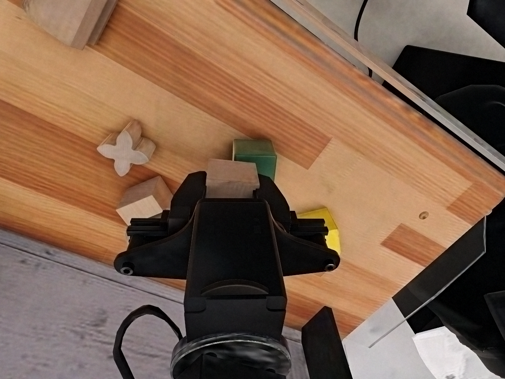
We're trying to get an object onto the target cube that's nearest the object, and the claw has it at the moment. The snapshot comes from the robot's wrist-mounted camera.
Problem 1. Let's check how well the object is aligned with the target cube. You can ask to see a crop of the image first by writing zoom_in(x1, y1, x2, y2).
zoom_in(140, 100, 300, 260)
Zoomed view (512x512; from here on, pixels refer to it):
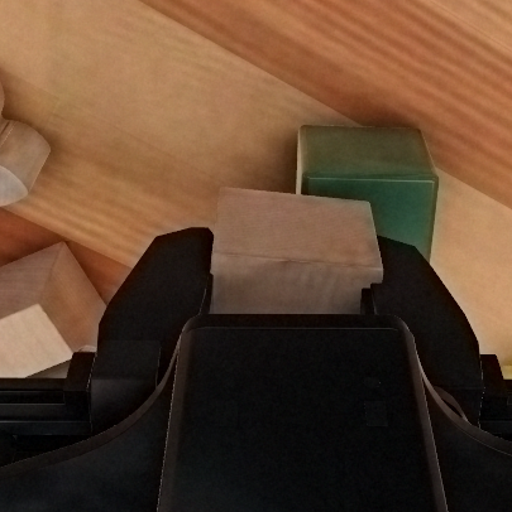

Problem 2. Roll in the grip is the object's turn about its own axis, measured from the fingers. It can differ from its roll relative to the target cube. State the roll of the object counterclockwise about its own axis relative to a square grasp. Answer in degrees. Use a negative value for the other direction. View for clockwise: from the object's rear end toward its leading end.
-5.0

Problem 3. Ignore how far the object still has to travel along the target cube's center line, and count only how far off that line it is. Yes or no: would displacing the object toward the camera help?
No

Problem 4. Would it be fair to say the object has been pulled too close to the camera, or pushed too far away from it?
pulled

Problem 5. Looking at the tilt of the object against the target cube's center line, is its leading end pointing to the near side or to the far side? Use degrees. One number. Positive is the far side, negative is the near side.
1.2

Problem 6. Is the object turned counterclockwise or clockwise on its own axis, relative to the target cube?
Clockwise

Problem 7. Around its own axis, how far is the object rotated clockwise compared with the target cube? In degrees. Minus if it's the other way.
4.5

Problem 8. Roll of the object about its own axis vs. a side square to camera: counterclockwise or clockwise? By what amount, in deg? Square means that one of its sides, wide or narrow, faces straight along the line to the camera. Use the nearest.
Clockwise, 7.6°

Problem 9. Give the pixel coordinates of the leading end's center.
(287, 257)

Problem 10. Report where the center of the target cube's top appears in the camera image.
(367, 237)

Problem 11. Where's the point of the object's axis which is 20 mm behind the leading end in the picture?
(289, 305)

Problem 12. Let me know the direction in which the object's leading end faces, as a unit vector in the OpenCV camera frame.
[-0.08, -0.48, 0.87]

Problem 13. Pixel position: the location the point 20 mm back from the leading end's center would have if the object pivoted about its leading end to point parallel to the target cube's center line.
(289, 307)

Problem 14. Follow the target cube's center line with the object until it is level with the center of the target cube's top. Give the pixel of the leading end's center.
(287, 240)
